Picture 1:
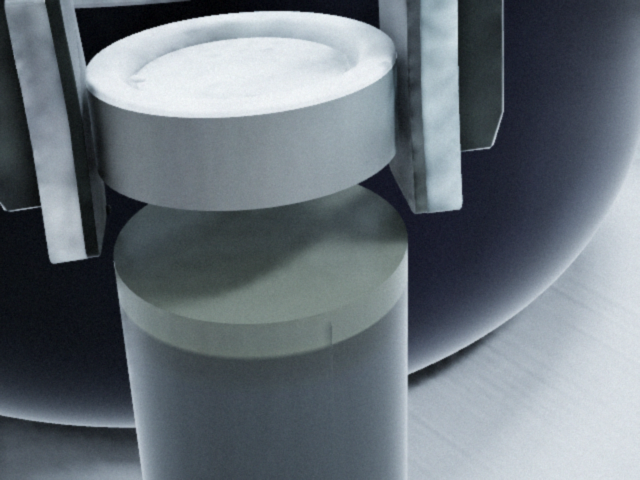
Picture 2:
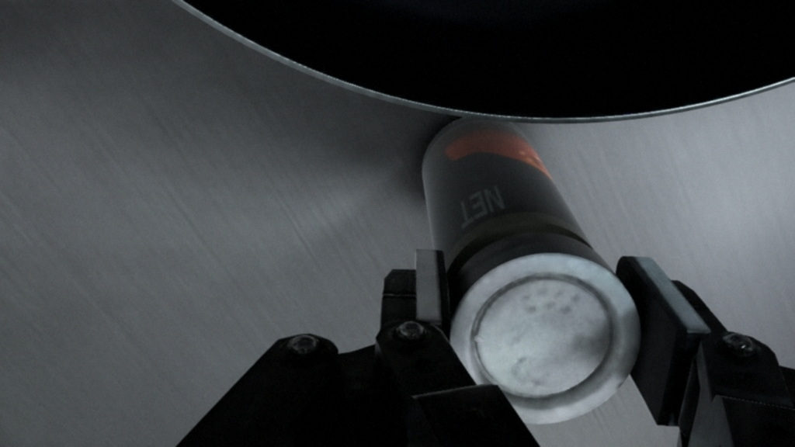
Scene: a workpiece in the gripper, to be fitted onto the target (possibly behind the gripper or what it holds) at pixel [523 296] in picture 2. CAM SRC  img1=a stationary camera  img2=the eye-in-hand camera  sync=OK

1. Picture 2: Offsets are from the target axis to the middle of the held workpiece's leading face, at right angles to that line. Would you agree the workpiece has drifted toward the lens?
Yes
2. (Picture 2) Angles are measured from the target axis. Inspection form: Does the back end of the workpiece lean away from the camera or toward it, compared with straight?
The back end leans 5° toward the camera.
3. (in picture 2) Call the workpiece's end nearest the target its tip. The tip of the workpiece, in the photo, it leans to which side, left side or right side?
left
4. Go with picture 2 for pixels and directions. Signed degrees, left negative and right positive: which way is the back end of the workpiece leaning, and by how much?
+2°
